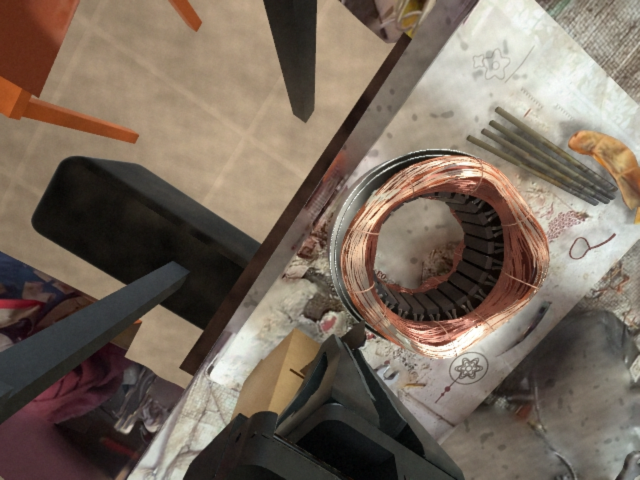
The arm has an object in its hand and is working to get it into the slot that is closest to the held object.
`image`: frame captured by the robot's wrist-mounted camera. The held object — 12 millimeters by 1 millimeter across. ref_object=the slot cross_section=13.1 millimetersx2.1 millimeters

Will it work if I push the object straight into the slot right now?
Not yet. Roll the object 9.1° counterclockwise, as seen from its rear end. Move the object 5.0 mm up in the image. Then push it straight in.
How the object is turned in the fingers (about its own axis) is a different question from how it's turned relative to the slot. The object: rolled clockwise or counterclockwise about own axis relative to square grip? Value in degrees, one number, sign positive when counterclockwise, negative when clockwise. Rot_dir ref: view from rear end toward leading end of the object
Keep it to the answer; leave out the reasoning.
-9.6
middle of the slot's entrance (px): [297, 374]
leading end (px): [306, 376]
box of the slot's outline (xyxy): [289, 367, 305, 380]
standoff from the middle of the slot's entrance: 5.7 mm
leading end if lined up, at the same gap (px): [302, 370]
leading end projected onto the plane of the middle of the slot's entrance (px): [301, 380]
